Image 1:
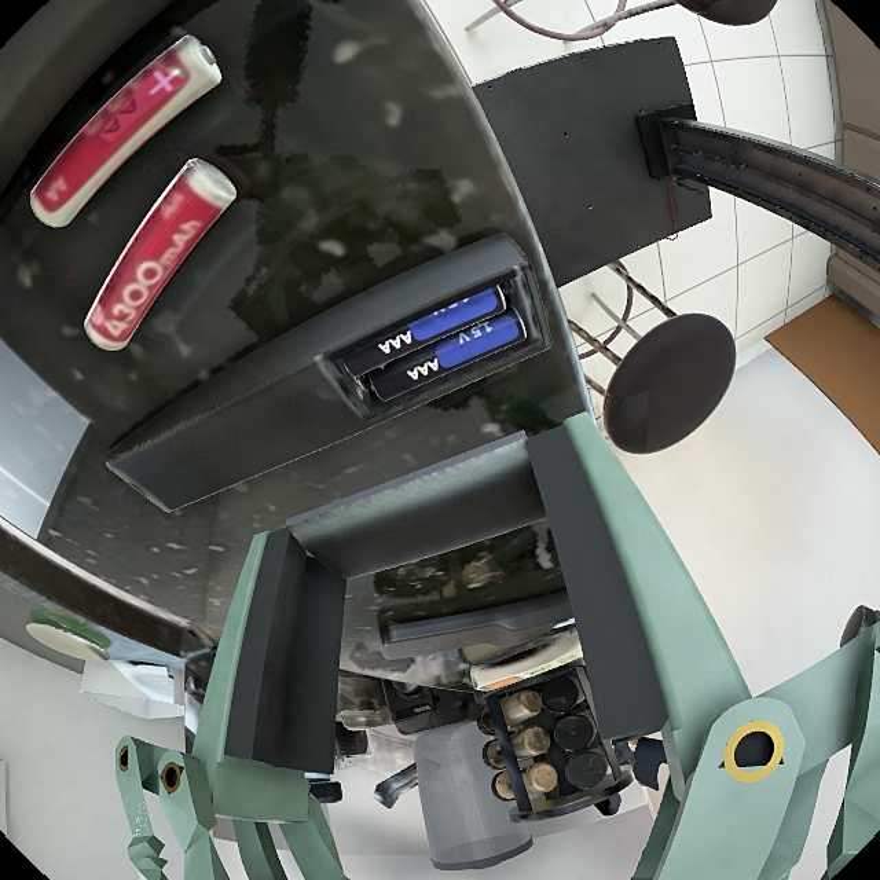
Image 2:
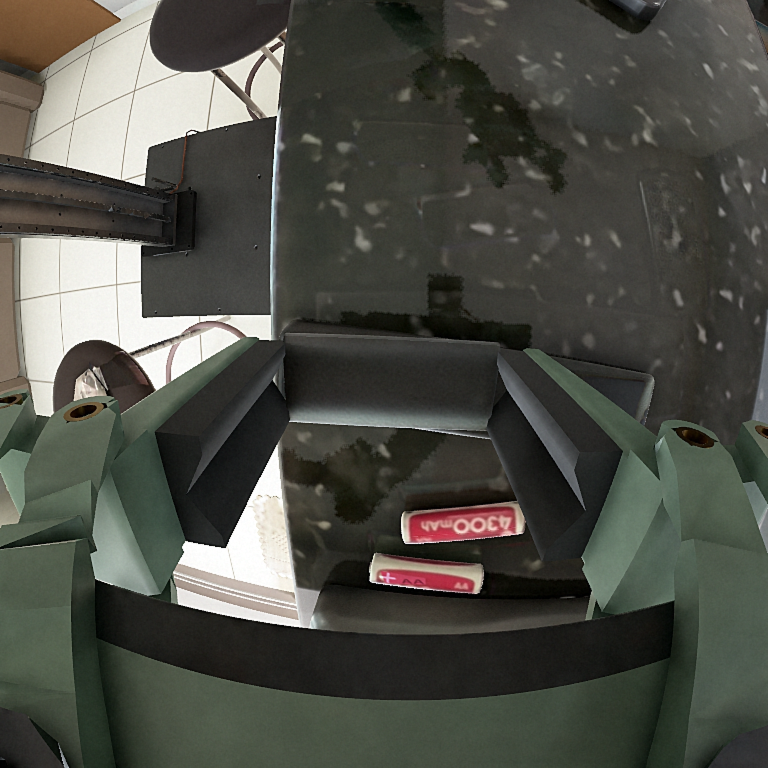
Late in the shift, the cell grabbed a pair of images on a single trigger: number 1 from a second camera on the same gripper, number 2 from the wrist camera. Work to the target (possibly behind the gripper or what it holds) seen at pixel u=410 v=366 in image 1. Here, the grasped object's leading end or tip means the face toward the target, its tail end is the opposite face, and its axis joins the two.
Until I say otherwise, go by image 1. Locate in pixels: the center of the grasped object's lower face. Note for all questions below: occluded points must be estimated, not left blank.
(420, 516)
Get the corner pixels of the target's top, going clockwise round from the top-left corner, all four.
(253, 391), (534, 259), (555, 350), (313, 457)
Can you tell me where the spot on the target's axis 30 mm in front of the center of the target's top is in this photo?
(435, 449)
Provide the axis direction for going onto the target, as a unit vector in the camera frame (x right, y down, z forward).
[-0.22, -0.68, 0.70]
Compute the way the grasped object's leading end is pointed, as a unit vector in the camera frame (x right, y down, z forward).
[-0.05, -0.64, 0.77]
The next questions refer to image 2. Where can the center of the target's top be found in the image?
(375, 383)
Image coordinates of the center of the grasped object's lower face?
(390, 382)
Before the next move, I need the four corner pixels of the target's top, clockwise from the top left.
(278, 330), (488, 359), (474, 437), (274, 405)
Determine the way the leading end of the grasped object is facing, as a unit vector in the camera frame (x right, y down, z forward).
[0.03, -0.37, 0.93]
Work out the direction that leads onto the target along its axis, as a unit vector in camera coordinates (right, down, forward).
[0.14, -0.22, 0.96]
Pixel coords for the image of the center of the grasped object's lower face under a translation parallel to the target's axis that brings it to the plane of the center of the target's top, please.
(403, 359)
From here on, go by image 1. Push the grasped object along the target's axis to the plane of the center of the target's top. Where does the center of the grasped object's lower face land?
(395, 407)
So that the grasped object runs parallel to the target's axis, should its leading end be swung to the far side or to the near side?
Near side
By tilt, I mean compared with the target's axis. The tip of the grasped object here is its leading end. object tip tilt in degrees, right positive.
9
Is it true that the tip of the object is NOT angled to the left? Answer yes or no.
yes
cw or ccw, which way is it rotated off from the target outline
ccw
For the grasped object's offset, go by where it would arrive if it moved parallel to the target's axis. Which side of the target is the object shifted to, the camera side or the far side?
The far side, 11.8 mm.
